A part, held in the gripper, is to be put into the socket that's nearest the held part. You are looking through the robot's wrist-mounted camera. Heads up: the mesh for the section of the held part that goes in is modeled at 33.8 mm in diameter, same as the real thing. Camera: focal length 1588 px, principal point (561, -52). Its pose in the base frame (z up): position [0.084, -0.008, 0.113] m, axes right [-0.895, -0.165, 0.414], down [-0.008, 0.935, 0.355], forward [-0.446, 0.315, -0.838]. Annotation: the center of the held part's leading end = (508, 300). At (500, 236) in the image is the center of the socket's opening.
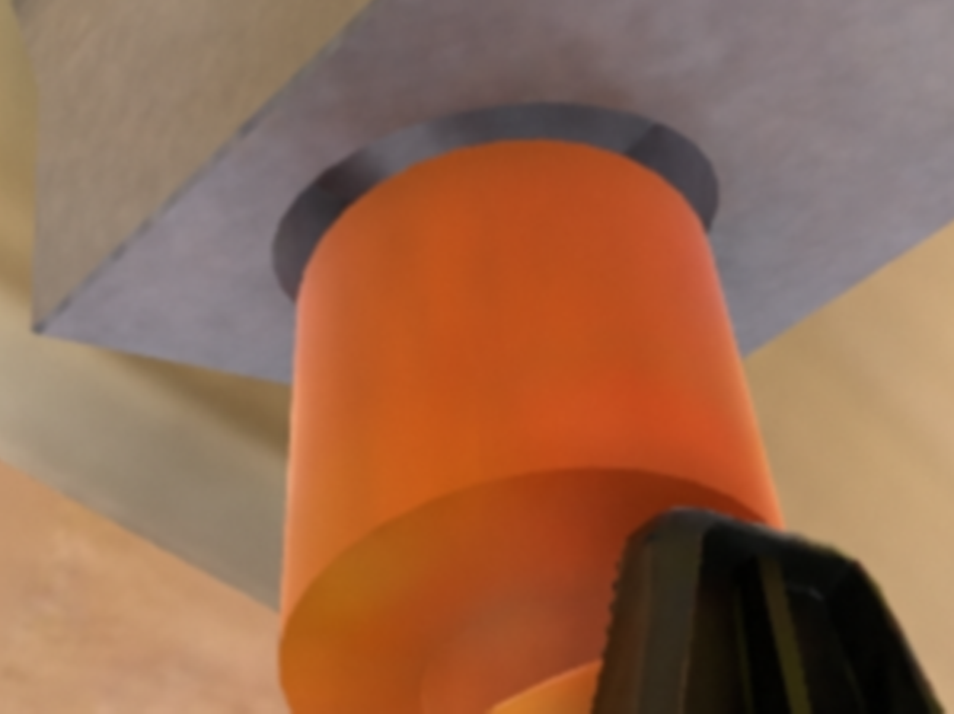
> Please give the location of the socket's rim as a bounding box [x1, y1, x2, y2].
[272, 103, 718, 345]
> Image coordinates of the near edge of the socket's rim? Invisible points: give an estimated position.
(477, 107)
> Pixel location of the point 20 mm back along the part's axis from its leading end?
(544, 511)
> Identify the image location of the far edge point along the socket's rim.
(519, 339)
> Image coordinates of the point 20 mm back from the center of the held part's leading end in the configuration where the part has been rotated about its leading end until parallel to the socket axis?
(553, 549)
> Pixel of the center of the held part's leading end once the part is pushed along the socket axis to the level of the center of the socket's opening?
(494, 223)
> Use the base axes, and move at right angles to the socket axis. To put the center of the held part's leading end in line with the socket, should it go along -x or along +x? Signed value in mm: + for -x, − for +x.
+1.1
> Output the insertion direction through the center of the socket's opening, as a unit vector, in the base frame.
[-0.12, -0.46, -0.88]
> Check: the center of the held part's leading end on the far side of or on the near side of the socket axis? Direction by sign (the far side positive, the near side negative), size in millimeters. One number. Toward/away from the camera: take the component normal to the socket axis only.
-2.1
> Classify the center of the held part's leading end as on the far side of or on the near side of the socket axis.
Near side
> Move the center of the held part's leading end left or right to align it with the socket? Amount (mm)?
0.3 mm right
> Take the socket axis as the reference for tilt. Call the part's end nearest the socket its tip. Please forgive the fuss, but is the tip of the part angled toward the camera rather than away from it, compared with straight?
No
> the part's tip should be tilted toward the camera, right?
yes
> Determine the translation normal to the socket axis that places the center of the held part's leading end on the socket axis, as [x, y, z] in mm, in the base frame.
[-1.1, 1.7, -0.7]
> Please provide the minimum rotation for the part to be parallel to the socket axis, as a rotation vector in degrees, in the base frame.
[-14, -5, 5]
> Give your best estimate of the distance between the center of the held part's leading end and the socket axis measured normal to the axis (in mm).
2.2
